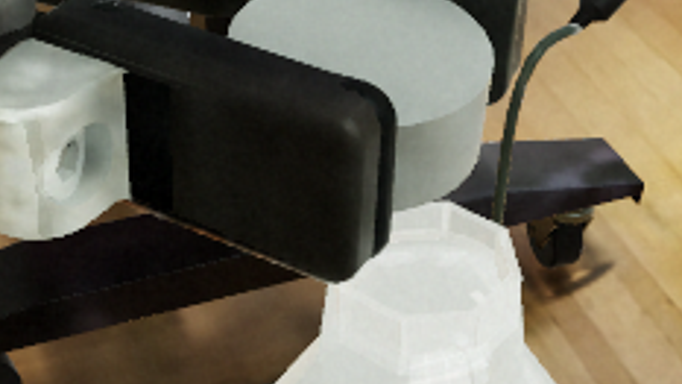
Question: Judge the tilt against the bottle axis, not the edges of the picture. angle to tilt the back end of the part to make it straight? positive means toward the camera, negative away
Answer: -3°
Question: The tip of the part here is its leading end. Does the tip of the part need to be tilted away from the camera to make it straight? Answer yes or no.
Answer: no
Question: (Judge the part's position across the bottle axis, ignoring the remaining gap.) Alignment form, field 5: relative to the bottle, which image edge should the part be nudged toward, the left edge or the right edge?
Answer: Right edge
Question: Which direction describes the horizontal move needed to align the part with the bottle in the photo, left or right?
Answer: Right
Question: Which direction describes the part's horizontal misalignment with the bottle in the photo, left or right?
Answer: Left
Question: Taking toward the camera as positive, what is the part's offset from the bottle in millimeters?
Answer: 1.2 mm
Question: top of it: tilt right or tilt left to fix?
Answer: left
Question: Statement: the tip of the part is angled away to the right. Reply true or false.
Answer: false
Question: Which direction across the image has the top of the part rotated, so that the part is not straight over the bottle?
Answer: Right
